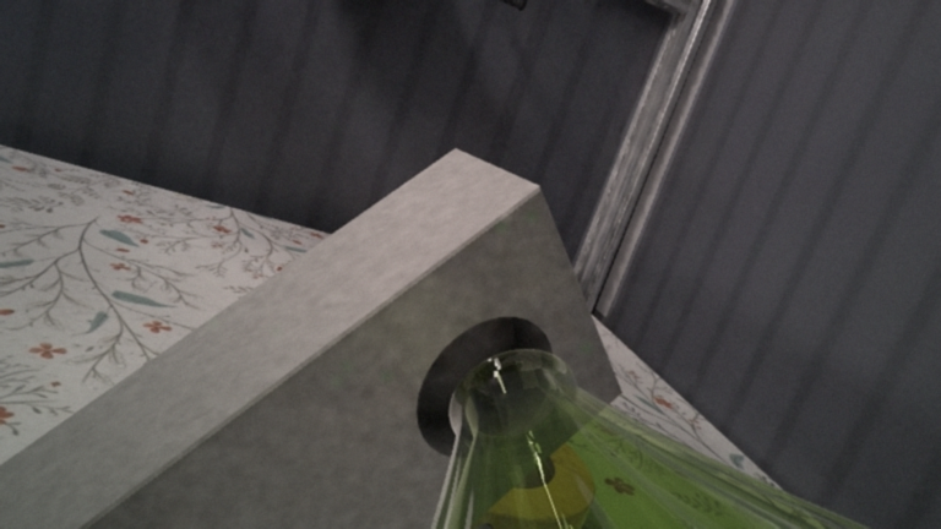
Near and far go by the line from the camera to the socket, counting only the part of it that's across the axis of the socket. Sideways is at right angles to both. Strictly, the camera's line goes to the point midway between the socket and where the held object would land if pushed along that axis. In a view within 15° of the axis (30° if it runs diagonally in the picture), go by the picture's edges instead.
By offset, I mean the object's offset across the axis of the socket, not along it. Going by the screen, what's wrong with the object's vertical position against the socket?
It's high
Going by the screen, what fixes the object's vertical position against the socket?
Bring it lower
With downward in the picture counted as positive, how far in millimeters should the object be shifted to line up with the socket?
+2 mm
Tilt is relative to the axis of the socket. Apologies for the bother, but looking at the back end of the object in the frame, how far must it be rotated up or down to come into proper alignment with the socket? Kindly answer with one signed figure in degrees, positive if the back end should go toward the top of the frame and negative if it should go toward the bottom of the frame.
+18°
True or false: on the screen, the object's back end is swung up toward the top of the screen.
False
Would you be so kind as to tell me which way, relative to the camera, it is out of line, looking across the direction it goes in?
Toward the camera
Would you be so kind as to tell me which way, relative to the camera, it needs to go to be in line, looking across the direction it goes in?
Away from the camera
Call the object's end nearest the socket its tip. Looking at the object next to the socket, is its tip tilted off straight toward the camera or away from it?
Its tip is tilted off away from the camera.
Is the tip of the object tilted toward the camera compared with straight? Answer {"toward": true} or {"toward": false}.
{"toward": false}
